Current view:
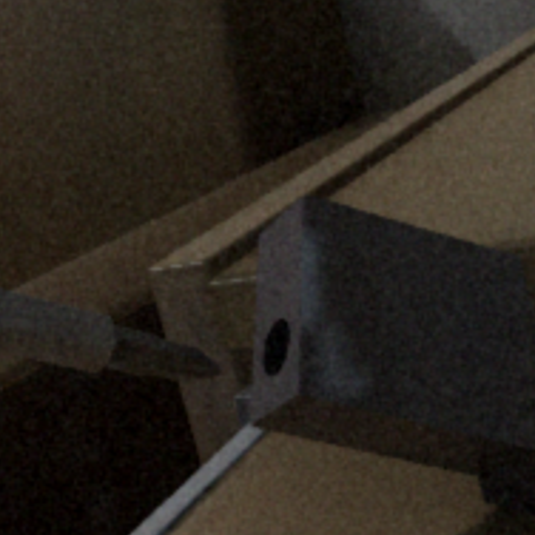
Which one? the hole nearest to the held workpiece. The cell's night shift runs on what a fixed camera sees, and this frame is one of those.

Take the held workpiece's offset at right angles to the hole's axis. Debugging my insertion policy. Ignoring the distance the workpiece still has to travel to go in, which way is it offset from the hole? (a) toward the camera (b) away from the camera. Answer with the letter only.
a
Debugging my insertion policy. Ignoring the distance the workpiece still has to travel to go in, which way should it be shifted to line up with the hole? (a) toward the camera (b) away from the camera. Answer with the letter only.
b
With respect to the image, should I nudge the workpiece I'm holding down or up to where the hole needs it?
up
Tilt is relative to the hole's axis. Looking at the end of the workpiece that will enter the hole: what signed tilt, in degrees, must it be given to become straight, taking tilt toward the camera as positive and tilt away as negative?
9°
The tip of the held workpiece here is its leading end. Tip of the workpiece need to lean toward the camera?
Yes
